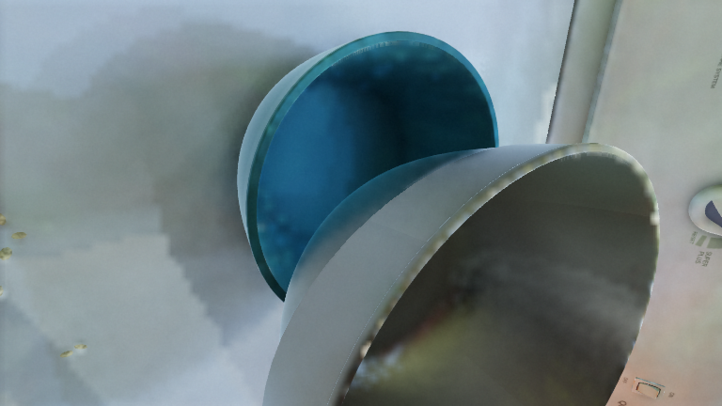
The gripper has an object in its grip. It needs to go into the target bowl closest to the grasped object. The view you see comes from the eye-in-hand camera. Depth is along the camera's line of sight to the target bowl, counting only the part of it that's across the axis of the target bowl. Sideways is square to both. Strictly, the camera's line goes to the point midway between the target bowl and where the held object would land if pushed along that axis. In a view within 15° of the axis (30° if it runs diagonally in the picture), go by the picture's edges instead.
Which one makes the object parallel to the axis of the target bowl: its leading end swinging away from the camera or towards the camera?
towards
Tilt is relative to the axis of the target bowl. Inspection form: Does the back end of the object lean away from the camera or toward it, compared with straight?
The back end leans 2° toward the camera.
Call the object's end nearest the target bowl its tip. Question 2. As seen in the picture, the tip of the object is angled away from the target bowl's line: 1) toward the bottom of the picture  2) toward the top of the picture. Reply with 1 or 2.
1
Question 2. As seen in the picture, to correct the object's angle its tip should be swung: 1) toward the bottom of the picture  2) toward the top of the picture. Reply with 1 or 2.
2
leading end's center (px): [385, 274]
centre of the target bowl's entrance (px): [396, 195]
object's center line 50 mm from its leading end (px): [495, 359]
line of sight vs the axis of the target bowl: 43°
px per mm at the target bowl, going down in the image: 2.5
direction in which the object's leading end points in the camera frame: [-0.52, -0.28, 0.80]
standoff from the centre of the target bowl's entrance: 15 mm
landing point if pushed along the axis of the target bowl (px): [364, 257]
